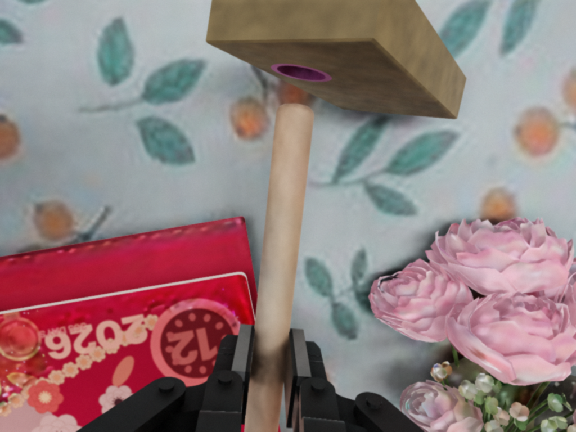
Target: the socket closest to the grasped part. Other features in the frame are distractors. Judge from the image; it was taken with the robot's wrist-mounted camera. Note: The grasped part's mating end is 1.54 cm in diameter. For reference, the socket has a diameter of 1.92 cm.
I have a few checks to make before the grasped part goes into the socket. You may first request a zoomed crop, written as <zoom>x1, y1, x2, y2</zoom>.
<zoom>210, 40, 410, 240</zoom>
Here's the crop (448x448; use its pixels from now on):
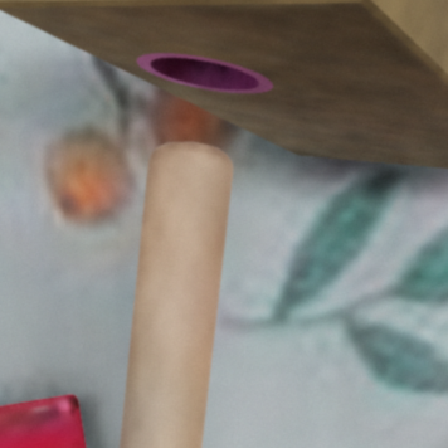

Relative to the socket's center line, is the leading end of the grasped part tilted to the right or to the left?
left

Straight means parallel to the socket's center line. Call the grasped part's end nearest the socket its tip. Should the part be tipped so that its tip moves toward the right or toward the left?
Its tip should move toward the right.

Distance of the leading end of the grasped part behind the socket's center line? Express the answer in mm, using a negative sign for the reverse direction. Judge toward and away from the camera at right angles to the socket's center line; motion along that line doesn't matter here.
3.9

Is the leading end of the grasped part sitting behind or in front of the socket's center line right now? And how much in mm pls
behind, 3.9 mm

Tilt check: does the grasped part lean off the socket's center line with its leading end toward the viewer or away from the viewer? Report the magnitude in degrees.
toward, 0.6 deg

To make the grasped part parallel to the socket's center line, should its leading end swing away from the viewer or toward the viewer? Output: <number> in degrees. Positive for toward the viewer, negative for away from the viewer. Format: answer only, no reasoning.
-0.6
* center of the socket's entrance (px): [204, 74]
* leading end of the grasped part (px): [193, 141]
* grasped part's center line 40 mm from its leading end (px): [170, 362]
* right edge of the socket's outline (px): [259, 85]
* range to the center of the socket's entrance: 16.6 cm
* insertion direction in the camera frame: [0.18, -0.98, -0.13]

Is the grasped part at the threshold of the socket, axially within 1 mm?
no
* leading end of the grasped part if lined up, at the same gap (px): [193, 138]
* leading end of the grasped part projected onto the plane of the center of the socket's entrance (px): [204, 79]
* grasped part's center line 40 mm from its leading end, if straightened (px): [153, 360]
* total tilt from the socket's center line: 4.4 deg
